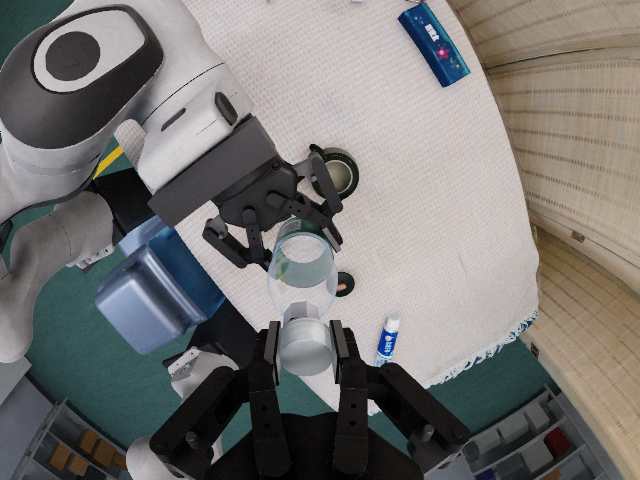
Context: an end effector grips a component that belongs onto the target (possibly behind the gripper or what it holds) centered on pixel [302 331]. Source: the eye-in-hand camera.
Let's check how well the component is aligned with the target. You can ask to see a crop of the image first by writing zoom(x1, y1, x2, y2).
zoom(260, 300, 360, 400)
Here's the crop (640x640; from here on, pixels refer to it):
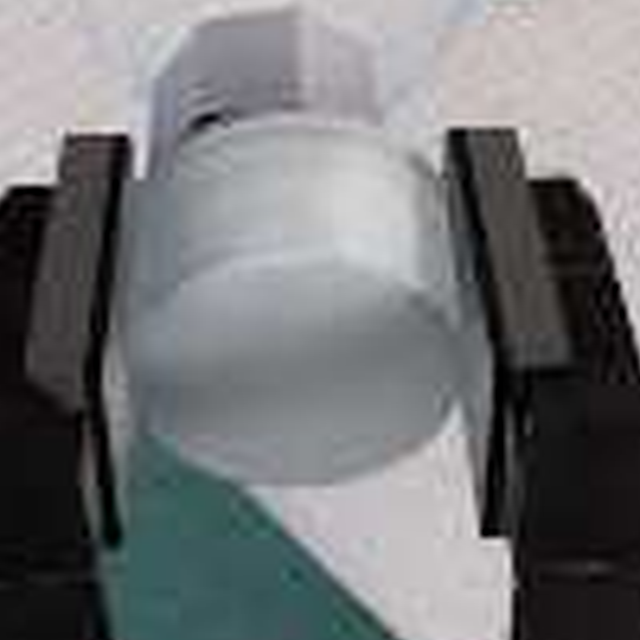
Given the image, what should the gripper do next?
Move the component 2 mm left. Then guide it straight on.
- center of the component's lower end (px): (291, 235)
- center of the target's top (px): (272, 202)
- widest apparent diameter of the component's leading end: 333 px
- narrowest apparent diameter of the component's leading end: 246 px
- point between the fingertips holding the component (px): (291, 242)
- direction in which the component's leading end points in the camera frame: [-0.06, -0.37, 0.93]
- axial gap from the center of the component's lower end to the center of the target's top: 7 mm
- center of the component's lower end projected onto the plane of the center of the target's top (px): (290, 195)
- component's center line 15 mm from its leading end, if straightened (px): (293, 335)
